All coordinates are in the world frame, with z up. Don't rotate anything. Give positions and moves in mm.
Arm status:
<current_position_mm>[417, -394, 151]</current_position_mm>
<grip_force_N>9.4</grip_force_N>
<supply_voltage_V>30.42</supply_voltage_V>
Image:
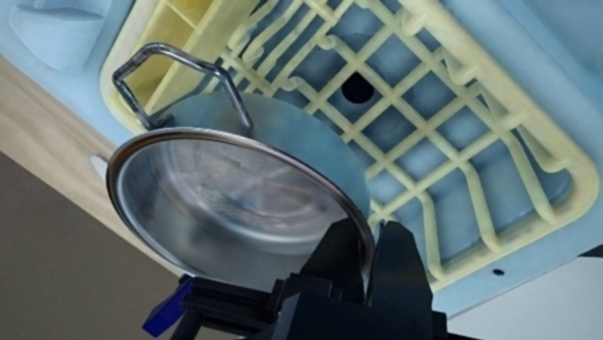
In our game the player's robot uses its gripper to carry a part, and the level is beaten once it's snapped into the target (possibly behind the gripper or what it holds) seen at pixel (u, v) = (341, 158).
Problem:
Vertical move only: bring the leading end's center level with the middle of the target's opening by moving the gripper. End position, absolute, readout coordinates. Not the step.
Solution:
[417, -394, 133]
